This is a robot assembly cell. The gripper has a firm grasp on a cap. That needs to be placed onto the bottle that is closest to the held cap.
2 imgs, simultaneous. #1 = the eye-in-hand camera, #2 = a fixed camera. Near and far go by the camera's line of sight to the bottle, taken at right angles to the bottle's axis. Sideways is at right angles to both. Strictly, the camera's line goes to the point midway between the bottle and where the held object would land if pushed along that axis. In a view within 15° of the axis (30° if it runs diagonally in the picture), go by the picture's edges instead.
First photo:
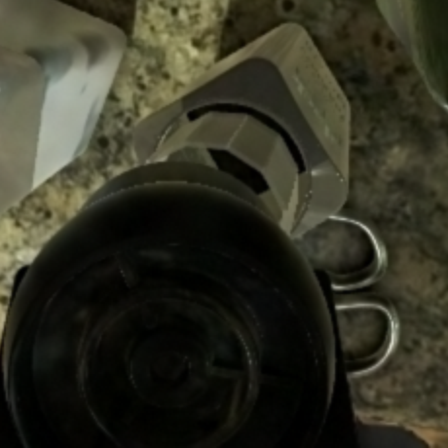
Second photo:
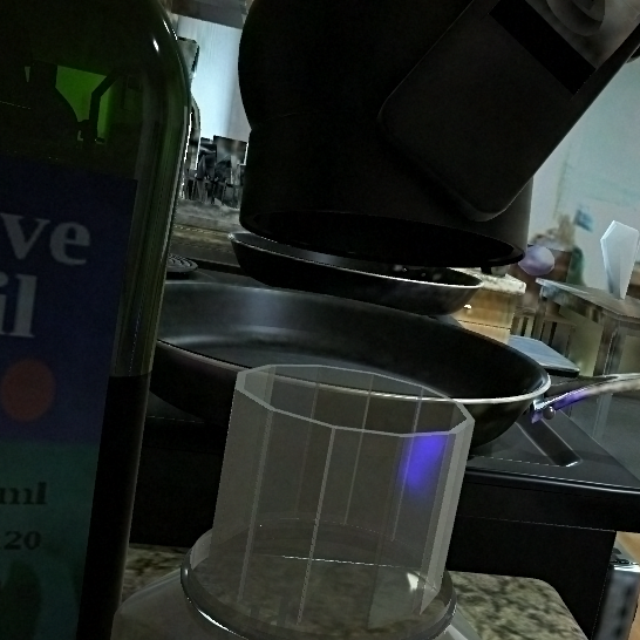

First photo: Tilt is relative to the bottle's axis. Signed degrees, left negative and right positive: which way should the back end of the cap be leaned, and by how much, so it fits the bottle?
-11°
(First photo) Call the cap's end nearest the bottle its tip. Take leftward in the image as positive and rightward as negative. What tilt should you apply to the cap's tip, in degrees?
-11°
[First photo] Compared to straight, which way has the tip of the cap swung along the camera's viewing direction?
Away from the camera
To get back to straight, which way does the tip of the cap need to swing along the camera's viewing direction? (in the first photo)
Toward the camera
